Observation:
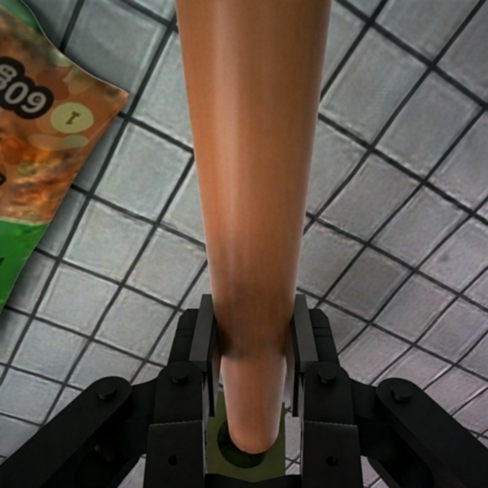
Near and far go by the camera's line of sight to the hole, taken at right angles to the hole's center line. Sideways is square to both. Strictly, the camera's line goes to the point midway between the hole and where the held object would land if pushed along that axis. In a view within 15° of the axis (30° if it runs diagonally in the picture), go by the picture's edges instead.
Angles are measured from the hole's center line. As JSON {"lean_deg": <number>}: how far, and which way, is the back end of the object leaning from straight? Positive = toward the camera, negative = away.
{"lean_deg": 13.9}
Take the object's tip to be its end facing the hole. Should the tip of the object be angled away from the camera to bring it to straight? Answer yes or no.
no
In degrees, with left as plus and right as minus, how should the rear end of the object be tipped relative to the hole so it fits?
-8.6°
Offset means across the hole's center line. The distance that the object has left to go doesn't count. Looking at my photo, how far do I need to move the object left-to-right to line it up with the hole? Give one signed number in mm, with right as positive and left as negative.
-1.6 mm
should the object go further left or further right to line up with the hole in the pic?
further left
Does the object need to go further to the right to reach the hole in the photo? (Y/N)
N
